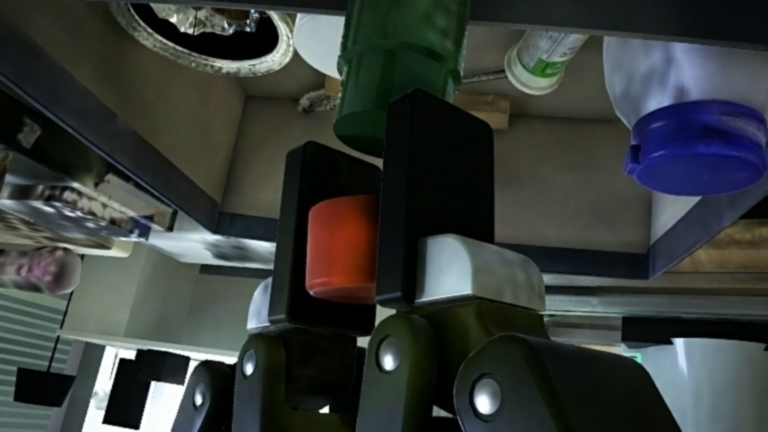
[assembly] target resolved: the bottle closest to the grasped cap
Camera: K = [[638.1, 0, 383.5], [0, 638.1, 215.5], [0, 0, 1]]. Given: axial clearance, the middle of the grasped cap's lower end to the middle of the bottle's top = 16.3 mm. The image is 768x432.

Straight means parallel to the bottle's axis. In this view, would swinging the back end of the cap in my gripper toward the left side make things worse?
No
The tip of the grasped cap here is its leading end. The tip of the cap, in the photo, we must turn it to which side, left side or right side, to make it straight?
right
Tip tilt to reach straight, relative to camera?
2° away from the camera.
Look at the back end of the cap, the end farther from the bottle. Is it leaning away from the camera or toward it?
Away
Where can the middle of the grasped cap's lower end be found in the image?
(377, 215)
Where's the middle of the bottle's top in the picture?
(389, 137)
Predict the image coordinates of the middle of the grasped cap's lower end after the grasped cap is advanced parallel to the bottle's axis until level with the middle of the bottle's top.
(390, 137)
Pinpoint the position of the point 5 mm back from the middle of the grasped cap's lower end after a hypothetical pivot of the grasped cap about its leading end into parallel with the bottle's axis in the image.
(373, 240)
